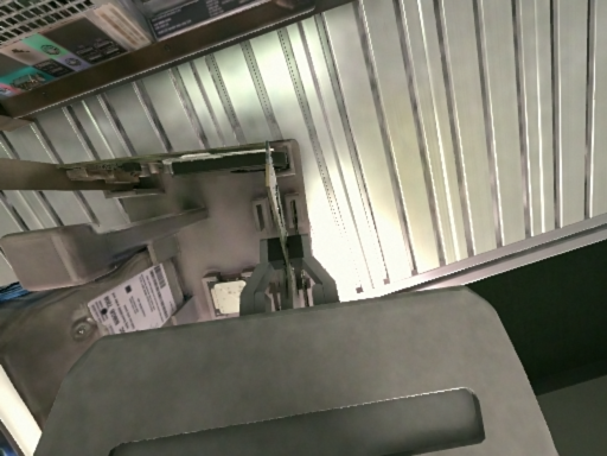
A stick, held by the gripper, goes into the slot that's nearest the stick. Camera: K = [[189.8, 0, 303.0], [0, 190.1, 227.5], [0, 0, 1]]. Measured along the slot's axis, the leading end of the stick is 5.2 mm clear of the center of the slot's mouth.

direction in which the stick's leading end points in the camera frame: [0.04, 0.57, 0.82]
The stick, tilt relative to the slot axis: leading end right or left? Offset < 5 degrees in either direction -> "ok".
ok
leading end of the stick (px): [293, 278]
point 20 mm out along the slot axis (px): [282, 273]
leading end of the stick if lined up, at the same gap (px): [284, 280]
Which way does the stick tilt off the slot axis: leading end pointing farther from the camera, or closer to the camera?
farther
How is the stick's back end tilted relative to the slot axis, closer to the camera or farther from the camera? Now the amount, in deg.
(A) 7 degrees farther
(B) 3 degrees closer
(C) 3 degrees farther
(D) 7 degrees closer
D
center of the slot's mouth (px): [285, 283]
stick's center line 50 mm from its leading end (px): [288, 254]
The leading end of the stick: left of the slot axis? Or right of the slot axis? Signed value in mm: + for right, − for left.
8.8
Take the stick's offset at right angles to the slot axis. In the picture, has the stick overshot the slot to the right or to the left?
It has overshot to the right.
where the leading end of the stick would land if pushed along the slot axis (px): [294, 280]
